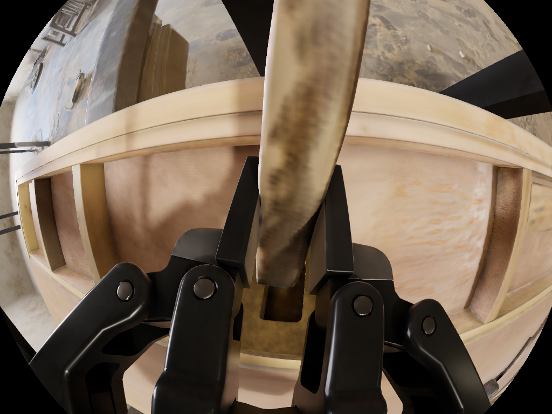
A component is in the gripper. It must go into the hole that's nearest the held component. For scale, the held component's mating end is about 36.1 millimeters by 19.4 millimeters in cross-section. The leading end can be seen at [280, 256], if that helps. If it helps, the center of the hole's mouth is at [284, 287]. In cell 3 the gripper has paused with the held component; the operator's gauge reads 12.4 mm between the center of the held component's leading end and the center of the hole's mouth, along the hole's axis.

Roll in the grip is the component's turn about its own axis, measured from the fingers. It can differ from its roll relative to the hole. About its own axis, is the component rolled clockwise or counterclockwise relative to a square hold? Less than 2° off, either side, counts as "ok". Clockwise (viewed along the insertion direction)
clockwise
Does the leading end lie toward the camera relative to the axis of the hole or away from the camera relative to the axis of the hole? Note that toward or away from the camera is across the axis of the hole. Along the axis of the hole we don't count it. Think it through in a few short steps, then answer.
Leading end at [280, 256], hole at [284, 287]
Gap along the axis ≈ 12.4 mm
Pushed straight in, it lands at [281, 268]
Its miss has a component of 19.3 px away from the camera
Scale that way ≈ 1.57 px/mm
Offset = 19.3 / 1.57 = 12.3 mm
Answer: away
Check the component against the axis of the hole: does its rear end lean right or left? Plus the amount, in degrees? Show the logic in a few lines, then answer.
Leading end at [280, 256]
50 mm back along its center line: [295, 173]
If it were straight, that would be at [271, 171]
The difference has a component of 23.6 px right
At about 2.89 px/mm, that's 23.6 / 2.89 = 8.2 mm
Its rear end leans asin(8.2 / 50) = 9° that way, so its leading end points left
Answer: right, 9°
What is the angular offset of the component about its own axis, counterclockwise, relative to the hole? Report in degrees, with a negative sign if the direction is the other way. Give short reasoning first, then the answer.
Across its leading end, its midline runs from [261, 253] to [298, 259]
Matched to the hole, that would run from [261, 253] to [298, 259]
So it's rolled about 0°
Answer: 0
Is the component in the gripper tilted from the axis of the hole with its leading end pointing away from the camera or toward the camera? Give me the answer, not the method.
away
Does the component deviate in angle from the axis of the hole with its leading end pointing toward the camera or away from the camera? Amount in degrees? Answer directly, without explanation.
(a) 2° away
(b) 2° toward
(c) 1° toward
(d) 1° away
a
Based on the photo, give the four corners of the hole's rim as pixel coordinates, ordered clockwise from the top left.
[269, 257], [306, 259], [302, 323], [258, 318]
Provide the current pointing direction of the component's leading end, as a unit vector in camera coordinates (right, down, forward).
[-0.09, 0.74, 0.67]
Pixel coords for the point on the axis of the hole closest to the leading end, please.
[283, 276]
